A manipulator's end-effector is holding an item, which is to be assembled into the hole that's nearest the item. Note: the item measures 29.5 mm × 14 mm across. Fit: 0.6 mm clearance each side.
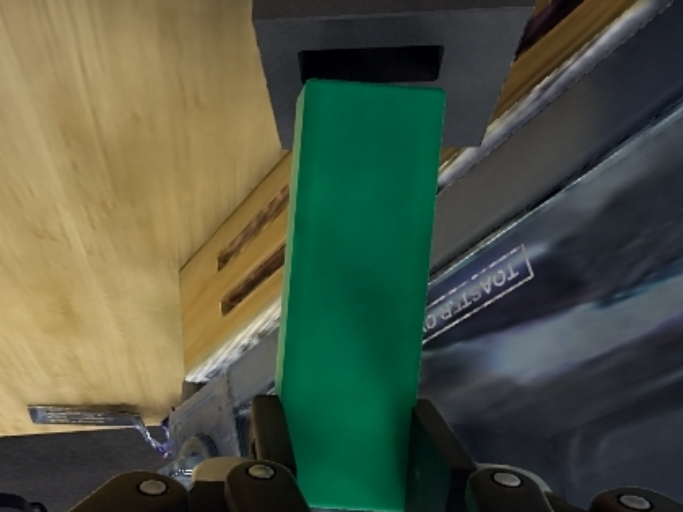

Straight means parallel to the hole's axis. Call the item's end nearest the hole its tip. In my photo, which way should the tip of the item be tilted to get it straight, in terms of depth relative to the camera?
Away from the camera

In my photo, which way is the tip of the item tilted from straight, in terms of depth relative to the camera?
Toward the camera

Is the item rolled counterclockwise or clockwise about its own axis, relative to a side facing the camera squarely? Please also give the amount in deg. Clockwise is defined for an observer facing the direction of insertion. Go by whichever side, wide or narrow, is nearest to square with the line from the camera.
12.4 deg clockwise

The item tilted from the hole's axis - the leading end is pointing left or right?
right

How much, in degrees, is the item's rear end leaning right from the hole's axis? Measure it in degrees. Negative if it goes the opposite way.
-1.6

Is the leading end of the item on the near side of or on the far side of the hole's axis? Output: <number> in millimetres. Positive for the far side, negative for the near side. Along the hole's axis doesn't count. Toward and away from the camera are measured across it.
-3.8

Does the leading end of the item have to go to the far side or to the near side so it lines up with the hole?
far side

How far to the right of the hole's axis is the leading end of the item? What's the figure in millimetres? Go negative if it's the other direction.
0.4

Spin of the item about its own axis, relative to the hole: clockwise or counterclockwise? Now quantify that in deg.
13.5 deg clockwise

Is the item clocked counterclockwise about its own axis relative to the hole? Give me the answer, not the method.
no

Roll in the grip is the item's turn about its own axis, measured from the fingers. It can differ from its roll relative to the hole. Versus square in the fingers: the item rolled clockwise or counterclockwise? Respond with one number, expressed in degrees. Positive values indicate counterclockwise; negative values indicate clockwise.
-1.6

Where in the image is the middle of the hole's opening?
(369, 66)

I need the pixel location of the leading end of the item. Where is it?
(369, 91)

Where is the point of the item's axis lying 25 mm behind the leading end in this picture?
(359, 209)

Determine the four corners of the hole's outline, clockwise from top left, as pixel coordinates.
(297, 50), (445, 44), (437, 81), (301, 85)

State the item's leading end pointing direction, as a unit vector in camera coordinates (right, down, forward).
[0.07, -0.99, -0.09]

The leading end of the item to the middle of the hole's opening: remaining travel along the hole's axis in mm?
7.8 mm

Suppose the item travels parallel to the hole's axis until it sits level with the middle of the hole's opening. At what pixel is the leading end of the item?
(371, 57)

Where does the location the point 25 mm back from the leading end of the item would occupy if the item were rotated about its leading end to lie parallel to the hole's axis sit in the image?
(362, 204)
